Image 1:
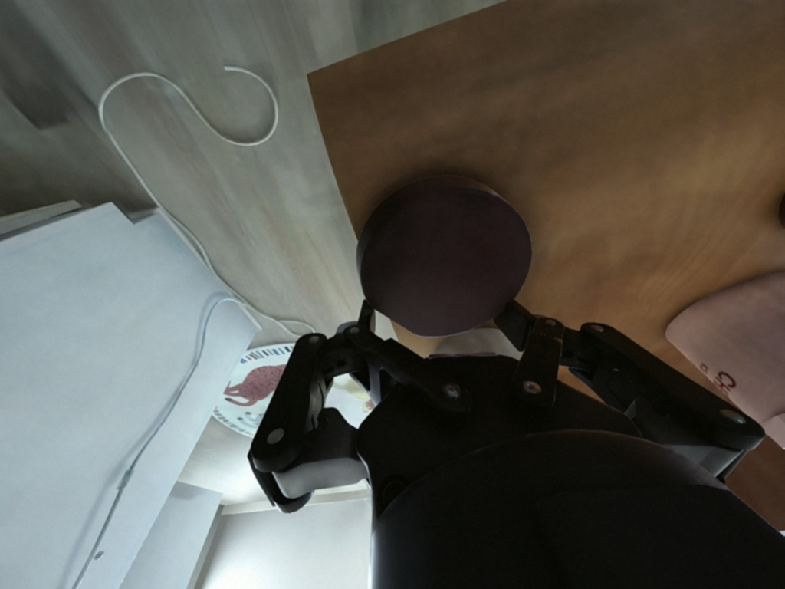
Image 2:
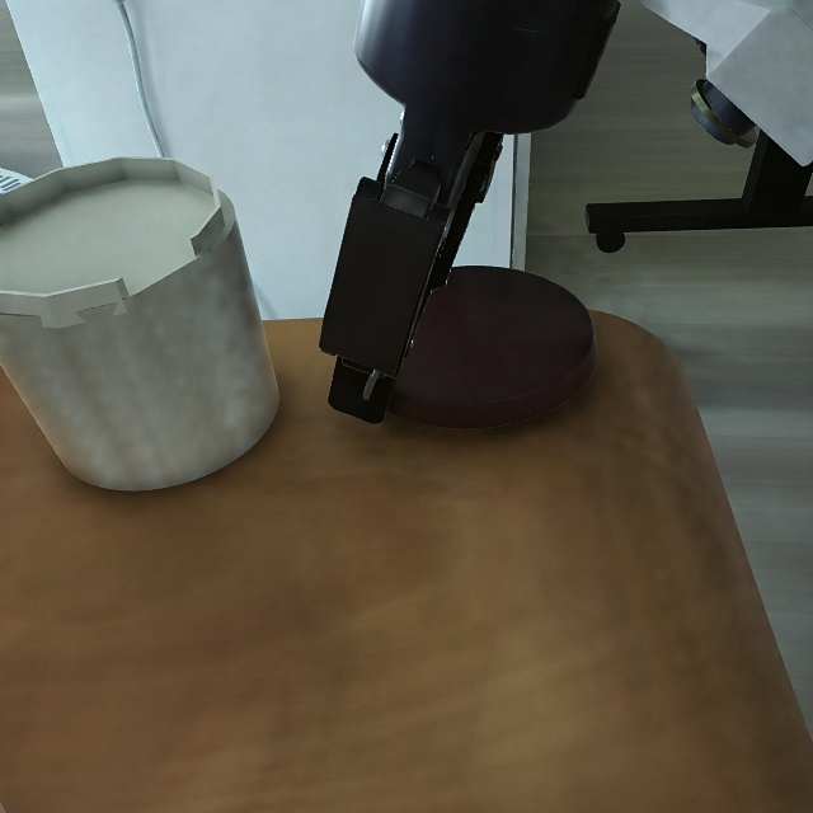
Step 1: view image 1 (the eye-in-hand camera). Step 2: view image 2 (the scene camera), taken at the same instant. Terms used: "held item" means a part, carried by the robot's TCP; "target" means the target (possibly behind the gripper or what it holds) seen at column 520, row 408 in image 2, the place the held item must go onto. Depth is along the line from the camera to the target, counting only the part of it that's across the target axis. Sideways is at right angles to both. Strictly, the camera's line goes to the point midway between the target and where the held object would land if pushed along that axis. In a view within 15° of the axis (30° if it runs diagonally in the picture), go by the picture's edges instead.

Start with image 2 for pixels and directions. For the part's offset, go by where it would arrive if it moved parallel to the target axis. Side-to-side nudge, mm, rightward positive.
19.8 mm

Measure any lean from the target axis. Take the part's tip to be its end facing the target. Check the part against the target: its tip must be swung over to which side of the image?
Left

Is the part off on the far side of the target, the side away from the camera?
Yes
